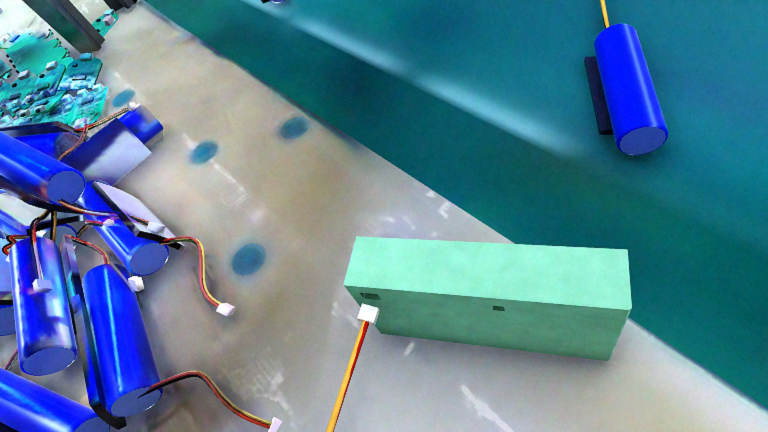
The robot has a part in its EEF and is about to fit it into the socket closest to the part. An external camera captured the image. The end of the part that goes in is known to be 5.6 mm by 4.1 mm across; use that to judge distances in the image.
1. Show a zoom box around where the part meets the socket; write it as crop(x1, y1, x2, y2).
crop(310, 280, 460, 430)
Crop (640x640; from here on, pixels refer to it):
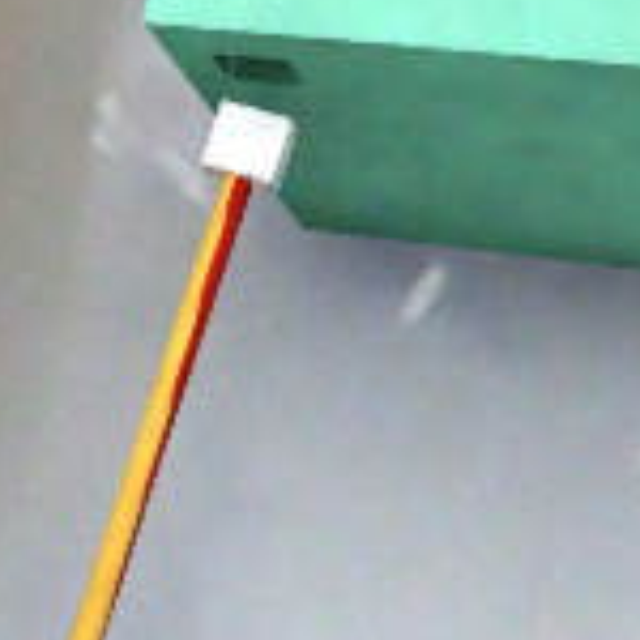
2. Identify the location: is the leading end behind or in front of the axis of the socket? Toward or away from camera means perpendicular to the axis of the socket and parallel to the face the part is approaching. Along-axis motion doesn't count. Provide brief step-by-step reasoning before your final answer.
Leading end at x=261, y=115, socket at x=258, y=70
Gap along the axis ≈ 2.4 mm
Pushed straight in, it lands at x=267, y=86
Its miss has a component of 13.3 px away from the viewer
Scale that way ≈ 4.66 px/mm
Offset = 13.3 / 4.66 = 2.9 mm
=> behind
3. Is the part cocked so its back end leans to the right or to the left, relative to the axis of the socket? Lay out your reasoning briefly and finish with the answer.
Leading end at x=261, y=115
30 mm back along its center line: x=118, y=512
If it were straight, that would be at x=165, y=526
The difference has a component of 49.2 px to the left
At about 14.61 px/mm, that's 49.2 / 14.61 = 3.4 mm
Its back end leans asin(3.4 / 30) = 7° that way, so its leading end points to the right
=> left
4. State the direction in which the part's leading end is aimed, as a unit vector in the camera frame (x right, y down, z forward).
[0.31, -0.81, 0.49]
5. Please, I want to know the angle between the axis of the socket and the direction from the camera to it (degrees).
69 degrees
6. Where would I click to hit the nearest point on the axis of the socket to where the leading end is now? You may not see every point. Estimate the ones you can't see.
x=251, y=99
